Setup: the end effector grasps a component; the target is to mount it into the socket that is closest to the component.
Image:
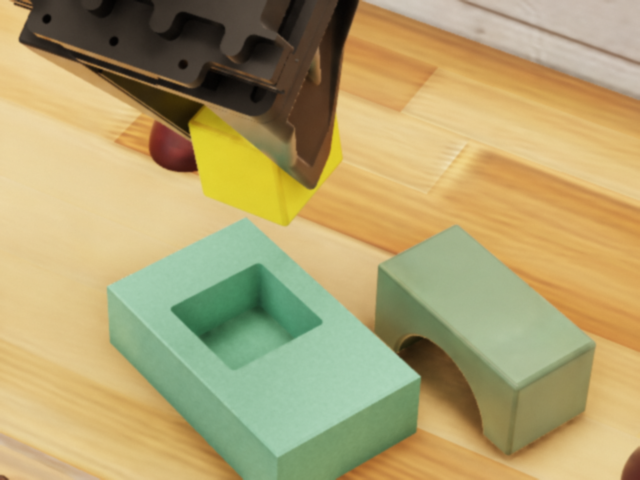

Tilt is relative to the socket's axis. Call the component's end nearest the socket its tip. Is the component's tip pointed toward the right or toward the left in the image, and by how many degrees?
Toward the right, 8°

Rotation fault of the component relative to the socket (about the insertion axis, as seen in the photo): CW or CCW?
CCW

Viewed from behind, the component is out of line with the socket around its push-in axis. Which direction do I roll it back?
Clockwise

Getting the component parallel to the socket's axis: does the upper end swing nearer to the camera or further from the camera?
further

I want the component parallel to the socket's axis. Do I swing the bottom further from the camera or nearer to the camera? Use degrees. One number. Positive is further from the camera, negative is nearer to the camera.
-3

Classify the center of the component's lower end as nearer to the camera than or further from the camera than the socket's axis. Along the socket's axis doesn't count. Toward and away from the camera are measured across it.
further

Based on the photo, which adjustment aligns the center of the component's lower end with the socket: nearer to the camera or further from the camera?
nearer

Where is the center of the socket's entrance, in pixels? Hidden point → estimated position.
[246, 315]

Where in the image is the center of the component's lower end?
[273, 178]

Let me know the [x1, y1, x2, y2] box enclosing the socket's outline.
[168, 261, 324, 371]

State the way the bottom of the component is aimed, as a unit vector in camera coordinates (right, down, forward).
[0.11, 0.68, 0.72]

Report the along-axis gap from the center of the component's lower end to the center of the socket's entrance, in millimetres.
34.1 mm

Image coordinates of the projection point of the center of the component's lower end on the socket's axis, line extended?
[246, 226]

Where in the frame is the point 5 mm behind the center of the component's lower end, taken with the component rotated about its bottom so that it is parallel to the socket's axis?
[273, 165]

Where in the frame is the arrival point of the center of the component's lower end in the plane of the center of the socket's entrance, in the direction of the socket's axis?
[272, 267]
